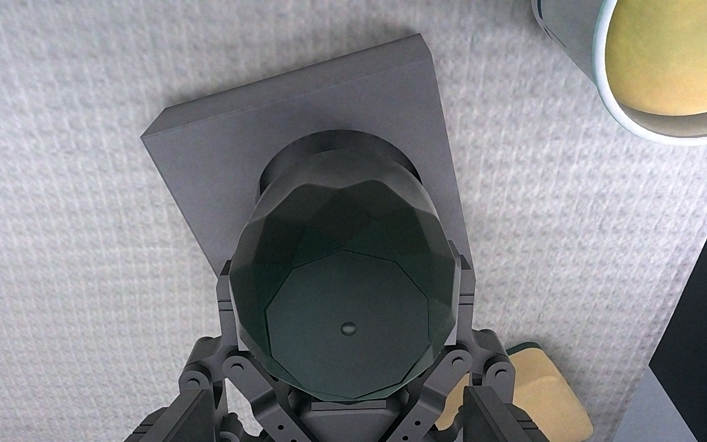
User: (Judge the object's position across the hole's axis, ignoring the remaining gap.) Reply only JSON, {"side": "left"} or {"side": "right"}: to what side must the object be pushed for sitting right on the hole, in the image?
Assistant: {"side": "left"}
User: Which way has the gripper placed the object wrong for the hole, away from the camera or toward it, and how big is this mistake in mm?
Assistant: Toward the camera, 3.2 mm.
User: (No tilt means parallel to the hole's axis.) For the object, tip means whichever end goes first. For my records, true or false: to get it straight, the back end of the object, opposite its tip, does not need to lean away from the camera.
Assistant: False
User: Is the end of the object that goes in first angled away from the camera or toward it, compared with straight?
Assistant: away
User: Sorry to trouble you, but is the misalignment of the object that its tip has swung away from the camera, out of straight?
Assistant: Yes
